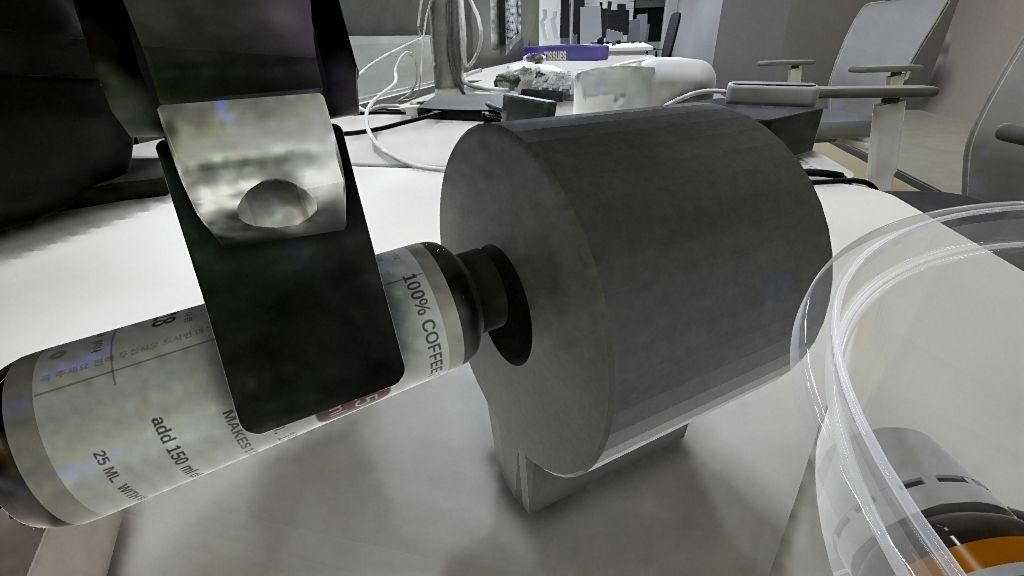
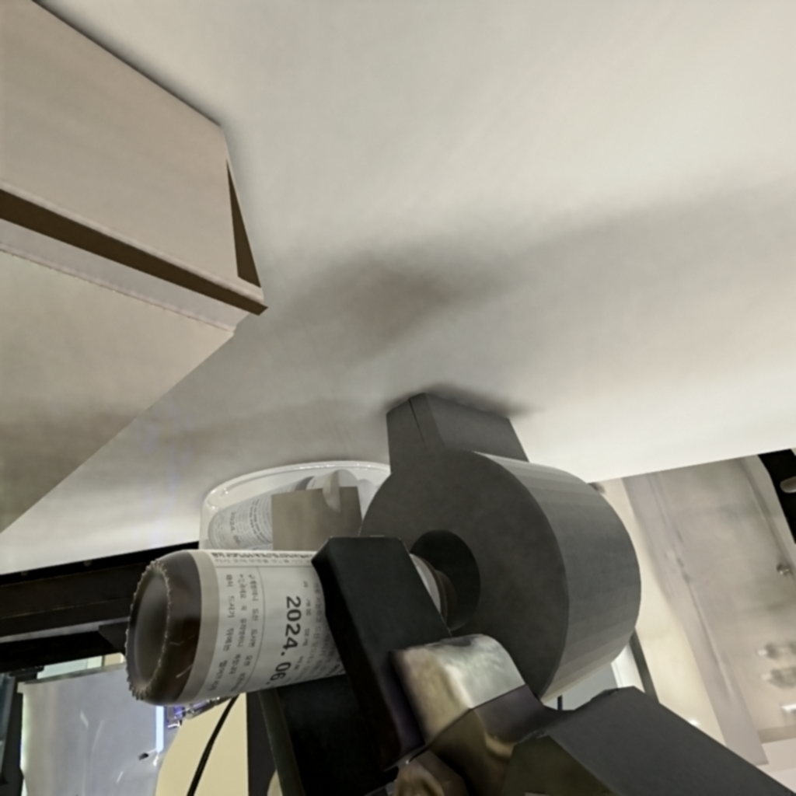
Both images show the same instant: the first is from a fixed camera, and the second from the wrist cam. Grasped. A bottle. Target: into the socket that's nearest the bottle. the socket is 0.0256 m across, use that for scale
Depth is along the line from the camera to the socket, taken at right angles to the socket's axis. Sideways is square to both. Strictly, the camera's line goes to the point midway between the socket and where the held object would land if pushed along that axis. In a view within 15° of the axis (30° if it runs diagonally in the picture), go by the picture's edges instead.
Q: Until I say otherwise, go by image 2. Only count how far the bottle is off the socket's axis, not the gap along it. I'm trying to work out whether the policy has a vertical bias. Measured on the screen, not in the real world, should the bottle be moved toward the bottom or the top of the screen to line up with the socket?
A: Top
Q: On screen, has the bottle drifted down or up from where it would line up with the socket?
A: Down
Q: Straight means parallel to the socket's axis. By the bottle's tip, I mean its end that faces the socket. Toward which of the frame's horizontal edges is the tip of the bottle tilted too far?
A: Toward the bottom edge
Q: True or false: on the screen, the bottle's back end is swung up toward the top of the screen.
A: True
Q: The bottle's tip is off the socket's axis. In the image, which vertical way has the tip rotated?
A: Down
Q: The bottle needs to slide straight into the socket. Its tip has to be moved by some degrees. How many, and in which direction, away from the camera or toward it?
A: 3 degrees, away from the camera.
